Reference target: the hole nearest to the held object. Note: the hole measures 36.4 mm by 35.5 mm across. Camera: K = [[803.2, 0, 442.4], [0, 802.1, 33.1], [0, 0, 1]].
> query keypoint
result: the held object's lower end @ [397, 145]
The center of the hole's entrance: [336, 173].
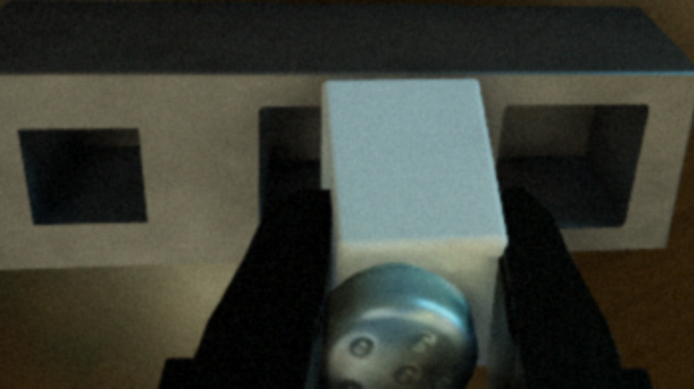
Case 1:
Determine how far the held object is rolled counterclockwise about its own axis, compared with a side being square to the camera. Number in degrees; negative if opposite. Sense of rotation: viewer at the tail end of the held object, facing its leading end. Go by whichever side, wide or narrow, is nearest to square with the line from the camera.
-6

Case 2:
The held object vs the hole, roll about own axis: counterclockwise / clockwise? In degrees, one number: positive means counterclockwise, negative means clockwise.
+1

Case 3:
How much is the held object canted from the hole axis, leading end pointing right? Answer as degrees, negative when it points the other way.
+1

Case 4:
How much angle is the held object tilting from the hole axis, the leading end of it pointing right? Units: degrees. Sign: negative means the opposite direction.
+1

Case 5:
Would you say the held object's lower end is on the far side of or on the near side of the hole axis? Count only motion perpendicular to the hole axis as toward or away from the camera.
Near side

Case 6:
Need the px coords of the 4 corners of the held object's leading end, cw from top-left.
[318, 78], [478, 76], [470, 205], [321, 210]

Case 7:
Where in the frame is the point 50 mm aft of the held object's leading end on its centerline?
[412, 294]

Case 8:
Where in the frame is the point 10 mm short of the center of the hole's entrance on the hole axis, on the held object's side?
[336, 197]

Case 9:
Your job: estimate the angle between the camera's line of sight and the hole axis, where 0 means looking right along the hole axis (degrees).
33°

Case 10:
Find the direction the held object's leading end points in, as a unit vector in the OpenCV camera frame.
[-0.10, -0.40, 0.91]

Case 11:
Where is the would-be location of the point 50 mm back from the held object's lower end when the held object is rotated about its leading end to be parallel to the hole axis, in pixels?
[419, 293]

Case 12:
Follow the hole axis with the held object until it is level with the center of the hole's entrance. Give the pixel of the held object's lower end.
[397, 142]
